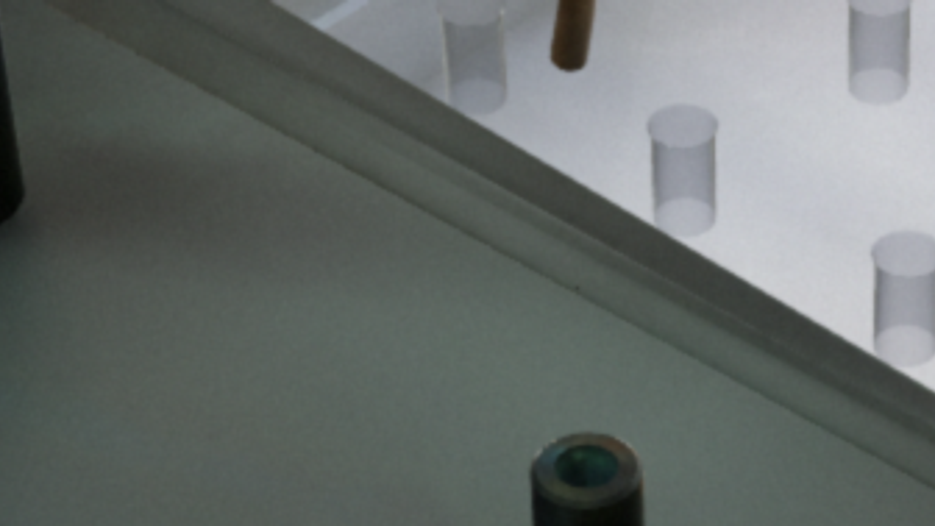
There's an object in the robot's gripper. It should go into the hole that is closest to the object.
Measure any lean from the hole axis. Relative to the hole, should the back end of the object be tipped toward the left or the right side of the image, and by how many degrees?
Toward the left side, 8 degrees
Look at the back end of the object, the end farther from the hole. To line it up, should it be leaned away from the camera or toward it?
Away
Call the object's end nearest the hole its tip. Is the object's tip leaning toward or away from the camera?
It's leaning away from the camera.
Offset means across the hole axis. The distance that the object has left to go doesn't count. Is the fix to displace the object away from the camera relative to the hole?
No
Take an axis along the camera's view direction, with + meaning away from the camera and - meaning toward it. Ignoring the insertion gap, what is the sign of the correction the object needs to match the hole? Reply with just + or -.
-
